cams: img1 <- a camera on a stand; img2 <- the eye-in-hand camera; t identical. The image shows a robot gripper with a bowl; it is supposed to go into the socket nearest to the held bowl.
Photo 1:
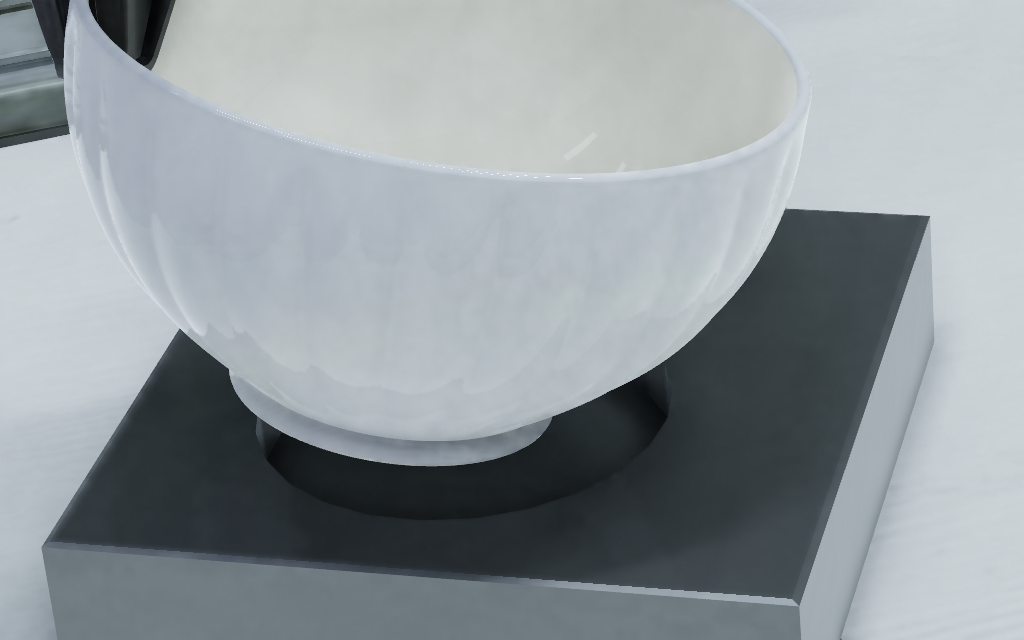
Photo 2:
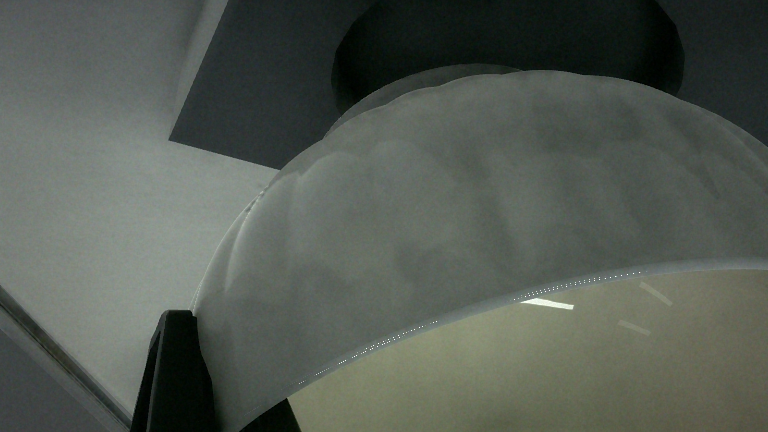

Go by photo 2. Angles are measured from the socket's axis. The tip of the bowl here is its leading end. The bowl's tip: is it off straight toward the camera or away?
Away, by 2°.
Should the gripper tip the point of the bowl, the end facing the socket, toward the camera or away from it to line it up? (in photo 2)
Toward the camera
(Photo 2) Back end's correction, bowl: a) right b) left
b
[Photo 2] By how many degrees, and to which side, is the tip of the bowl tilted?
14° to the left
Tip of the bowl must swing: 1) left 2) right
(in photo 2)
2
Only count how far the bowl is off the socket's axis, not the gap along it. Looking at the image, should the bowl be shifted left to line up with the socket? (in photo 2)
No
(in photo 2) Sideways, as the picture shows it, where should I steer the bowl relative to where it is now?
Further right
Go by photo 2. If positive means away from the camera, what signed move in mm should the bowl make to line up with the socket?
-8.1 mm
